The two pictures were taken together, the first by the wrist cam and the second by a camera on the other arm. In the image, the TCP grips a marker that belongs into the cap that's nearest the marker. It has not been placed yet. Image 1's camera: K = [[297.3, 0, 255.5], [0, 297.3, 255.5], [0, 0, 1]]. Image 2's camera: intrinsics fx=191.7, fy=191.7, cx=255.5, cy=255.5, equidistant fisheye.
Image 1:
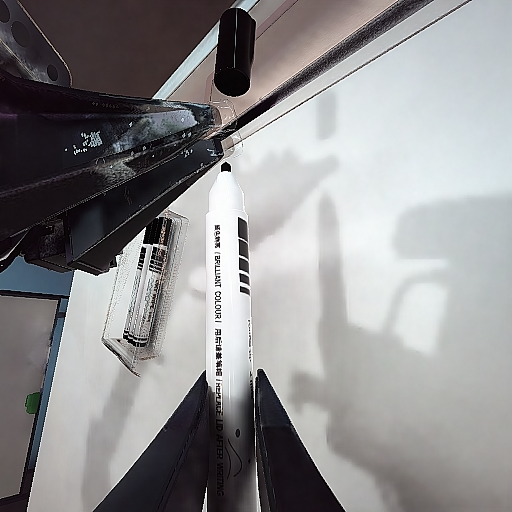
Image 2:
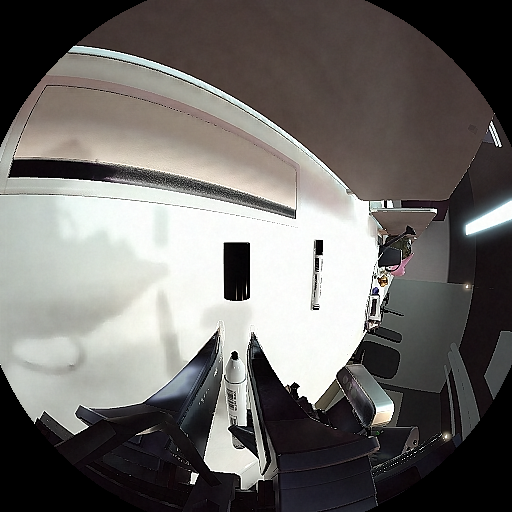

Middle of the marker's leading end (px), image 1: [225, 161]
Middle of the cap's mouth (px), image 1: [232, 83]
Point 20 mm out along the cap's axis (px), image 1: [228, 124]
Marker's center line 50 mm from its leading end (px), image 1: [228, 288]
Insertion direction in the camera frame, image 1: [0.05, -0.97, 0.24]
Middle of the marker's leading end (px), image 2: [234, 350]
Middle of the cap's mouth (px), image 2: [236, 297]
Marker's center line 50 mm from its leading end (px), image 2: [236, 399]
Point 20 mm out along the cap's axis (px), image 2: [237, 329]
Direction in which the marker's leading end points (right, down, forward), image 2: [0.02, -0.99, -0.14]
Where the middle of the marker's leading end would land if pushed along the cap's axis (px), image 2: [233, 297]
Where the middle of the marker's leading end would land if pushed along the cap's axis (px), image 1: [231, 87]
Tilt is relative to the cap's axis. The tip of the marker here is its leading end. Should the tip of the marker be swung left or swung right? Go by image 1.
It should be swung right.
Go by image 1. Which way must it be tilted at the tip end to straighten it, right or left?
right
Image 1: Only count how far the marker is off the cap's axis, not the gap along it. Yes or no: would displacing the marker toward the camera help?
Yes
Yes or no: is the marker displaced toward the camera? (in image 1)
No
